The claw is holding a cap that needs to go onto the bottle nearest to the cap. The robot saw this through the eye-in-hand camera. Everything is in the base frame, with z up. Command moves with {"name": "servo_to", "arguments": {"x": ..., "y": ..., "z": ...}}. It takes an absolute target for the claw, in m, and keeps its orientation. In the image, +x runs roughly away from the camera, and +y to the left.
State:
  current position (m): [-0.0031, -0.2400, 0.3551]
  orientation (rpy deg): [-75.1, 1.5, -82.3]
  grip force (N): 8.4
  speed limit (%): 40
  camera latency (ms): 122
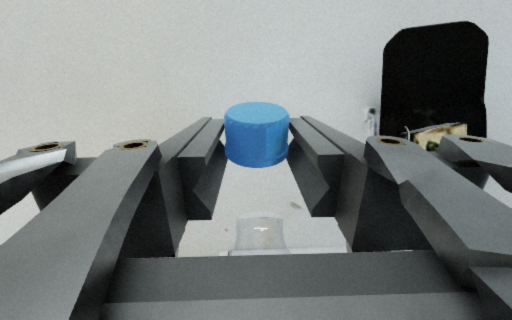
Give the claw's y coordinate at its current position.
-0.2400
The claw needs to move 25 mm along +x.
{"name": "servo_to", "arguments": {"x": 0.0219, "y": -0.2400, "z": 0.3551}}
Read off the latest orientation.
[-75.1, 1.5, -82.3]
